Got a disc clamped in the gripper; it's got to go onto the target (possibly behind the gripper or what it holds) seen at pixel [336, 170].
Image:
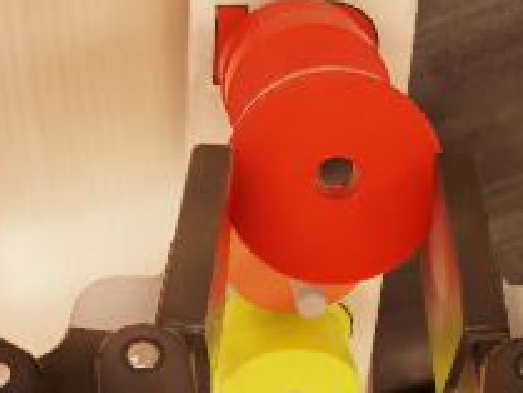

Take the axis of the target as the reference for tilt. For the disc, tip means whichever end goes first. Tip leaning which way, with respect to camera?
Away from the camera.
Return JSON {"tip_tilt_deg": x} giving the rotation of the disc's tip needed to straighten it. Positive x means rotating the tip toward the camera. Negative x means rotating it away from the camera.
{"tip_tilt_deg": 19}
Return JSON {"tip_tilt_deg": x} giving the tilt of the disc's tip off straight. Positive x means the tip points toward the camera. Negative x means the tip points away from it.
{"tip_tilt_deg": -19}
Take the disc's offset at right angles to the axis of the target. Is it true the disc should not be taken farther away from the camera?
No
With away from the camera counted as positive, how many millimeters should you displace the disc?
5.7 mm
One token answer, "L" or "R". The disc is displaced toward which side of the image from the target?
L
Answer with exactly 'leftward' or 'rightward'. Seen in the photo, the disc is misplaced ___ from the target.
leftward
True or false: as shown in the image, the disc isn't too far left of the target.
False
